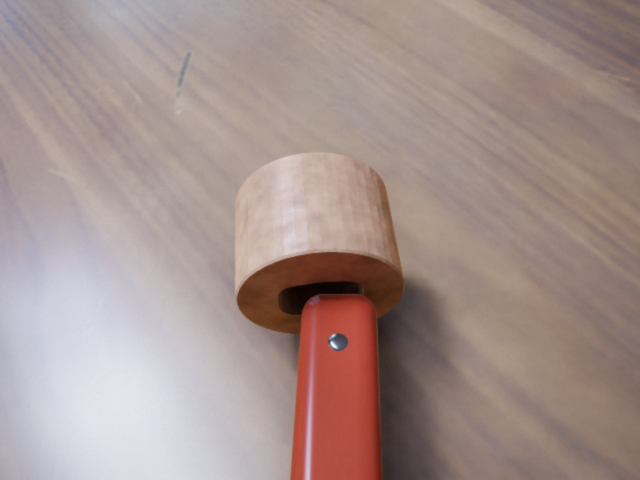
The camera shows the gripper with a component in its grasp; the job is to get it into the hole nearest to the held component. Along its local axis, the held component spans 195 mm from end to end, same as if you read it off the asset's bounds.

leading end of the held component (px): [339, 300]
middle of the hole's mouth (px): [320, 298]
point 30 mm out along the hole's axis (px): [333, 427]
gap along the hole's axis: 1 mm
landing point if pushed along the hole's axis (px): [339, 295]

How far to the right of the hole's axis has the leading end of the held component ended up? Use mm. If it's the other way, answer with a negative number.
4

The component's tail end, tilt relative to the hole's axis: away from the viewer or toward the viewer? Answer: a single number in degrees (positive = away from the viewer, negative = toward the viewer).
-5

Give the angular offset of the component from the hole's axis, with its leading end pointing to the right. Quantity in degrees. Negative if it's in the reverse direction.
7
